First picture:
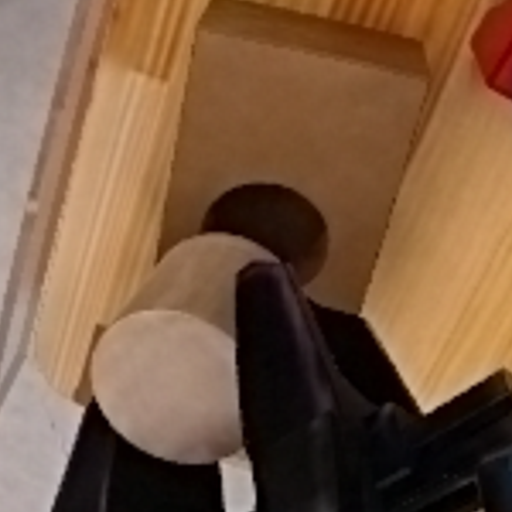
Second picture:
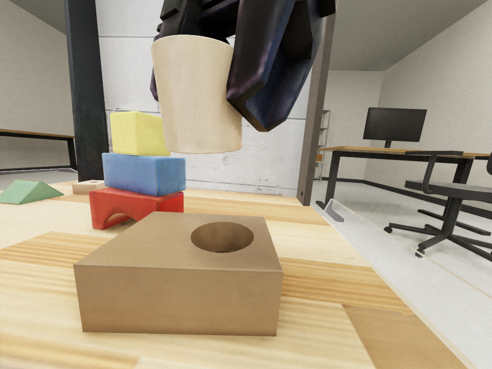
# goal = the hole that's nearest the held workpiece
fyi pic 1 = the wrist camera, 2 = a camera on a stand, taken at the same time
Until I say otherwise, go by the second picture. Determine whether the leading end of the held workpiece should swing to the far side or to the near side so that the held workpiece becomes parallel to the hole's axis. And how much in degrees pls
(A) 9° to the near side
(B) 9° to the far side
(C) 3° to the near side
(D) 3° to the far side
A

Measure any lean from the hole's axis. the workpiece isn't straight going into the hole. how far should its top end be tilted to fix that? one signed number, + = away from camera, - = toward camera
+9°

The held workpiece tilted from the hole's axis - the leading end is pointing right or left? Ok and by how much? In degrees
5° right

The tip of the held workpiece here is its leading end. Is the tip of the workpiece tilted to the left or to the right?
The tip is tilted to the right.

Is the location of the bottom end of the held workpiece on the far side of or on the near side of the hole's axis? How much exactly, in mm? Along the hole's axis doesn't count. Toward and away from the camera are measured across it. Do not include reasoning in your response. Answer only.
4.1 mm to the near side

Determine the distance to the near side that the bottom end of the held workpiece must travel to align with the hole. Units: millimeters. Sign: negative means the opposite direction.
-4.1
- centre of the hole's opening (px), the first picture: (264, 241)
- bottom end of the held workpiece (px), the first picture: (225, 304)
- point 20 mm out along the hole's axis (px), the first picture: (255, 289)
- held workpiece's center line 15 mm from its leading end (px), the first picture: (201, 344)
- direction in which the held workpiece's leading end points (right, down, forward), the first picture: [0.30, -0.40, 0.86]
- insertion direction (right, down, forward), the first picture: [0.16, -0.50, 0.85]
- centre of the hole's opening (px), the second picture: (223, 234)
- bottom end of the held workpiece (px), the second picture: (205, 148)
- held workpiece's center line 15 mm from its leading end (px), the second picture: (202, 105)
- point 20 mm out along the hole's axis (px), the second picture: (224, 192)
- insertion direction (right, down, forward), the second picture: [-0.06, 0.98, 0.18]
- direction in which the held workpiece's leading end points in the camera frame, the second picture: [-0.01, 0.94, 0.34]
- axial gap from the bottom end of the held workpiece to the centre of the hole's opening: 38.7 mm
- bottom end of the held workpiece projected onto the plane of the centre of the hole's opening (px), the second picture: (204, 239)
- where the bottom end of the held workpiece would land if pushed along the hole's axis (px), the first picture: (247, 207)

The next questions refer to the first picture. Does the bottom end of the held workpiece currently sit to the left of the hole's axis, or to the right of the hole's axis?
left
